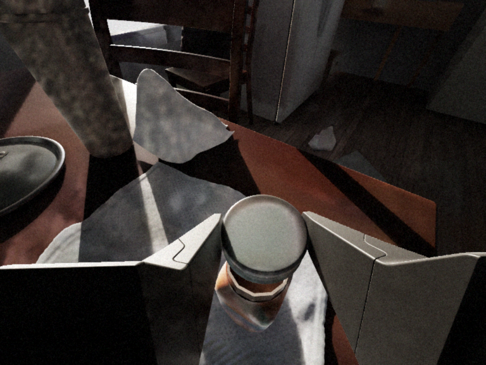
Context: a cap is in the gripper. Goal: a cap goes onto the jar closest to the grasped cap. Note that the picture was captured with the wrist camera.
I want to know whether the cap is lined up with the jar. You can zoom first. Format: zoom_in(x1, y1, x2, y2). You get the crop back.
zoom_in(200, 170, 340, 310)
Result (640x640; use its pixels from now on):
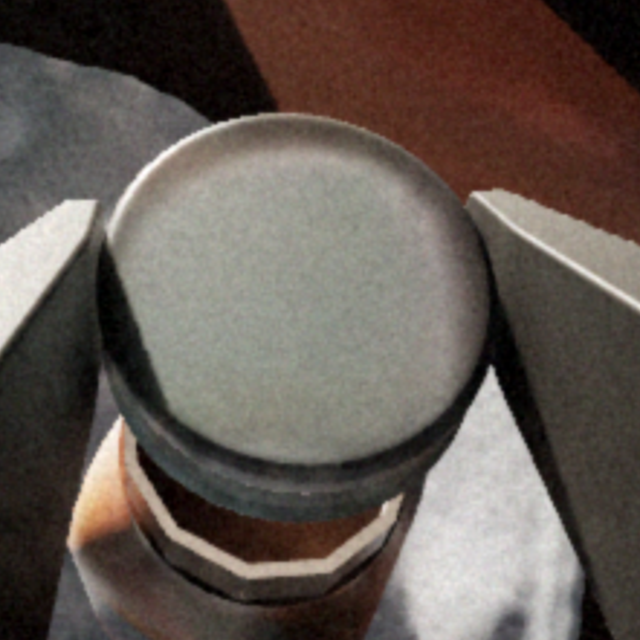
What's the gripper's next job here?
Swing the cap's rear end 3 degrees away from the camera, pivoting on its lower end. Move the cap 5 mm toward the camera. Then slide it straight on.
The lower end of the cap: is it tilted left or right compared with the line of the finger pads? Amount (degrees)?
Left, 1 degree
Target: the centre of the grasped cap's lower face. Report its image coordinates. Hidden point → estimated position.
(286, 324)
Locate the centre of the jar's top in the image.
(268, 416)
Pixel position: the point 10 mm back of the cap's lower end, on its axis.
(294, 282)
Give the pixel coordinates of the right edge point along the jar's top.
(417, 455)
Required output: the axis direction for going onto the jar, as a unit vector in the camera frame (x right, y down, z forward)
[-0.03, 0.69, 0.73]
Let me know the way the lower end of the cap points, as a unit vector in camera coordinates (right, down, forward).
[-0.01, 0.65, 0.76]
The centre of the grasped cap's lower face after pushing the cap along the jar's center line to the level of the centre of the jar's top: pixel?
(275, 381)
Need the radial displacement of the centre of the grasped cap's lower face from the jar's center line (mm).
5 mm
